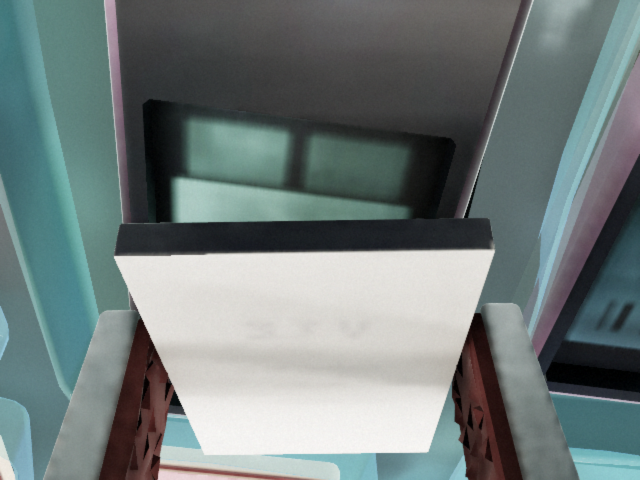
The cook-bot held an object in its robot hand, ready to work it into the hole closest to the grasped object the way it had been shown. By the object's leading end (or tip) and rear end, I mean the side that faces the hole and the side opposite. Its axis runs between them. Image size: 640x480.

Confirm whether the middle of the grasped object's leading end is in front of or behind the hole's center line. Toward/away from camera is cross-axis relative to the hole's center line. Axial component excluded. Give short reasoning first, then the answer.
Leading end at (311, 351), hole at (281, 295)
Gap along the axis ≈ 13.6 mm
Pushed straight in, it lands at (316, 288)
Its miss has a component of 10.4 px toward the viewer
Scale that way ≈ 4.28 px/mm
Offset = 10.4 / 4.28 = 2.4 mm
Answer: in front
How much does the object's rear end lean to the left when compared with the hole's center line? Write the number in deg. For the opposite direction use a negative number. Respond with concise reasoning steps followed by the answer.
Leading end at (311, 351)
10 mm back along its center line: (311, 415)
If it were straight, that would be at (307, 406)
The difference has a component of 5.9 px to the right
At about 7.08 px/mm, that's 5.9 / 7.08 = 0.8 mm
Its rear end leans asin(0.8 / 10) = 5° that way, so its leading end points to the left
Answer: -5
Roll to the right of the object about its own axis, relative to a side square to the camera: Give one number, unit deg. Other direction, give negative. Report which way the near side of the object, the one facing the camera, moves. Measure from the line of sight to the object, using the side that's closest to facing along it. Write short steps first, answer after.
Across its leading end, its midline runs from (173, 353) to (450, 349)
Square to the camera, that would run from (173, 352) to (449, 351)
So it's rolled about 1° to the left
Answer: -1
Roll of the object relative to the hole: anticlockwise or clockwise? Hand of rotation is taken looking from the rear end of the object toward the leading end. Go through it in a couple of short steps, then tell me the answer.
Across its leading end, its midline runs from (173, 353) to (450, 349)
Matched to the hole, that would run from (171, 345) to (446, 357)
So it's rolled about 7° anticlockwise
Answer: anticlockwise
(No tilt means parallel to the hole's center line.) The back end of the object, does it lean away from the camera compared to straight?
Yes
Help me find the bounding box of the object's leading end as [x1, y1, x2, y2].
[118, 216, 490, 431]
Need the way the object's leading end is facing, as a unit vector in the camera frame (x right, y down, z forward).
[-0.01, -0.82, 0.57]
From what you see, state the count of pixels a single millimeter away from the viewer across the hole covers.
4.2
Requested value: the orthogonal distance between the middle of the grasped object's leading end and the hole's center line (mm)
6.2 mm
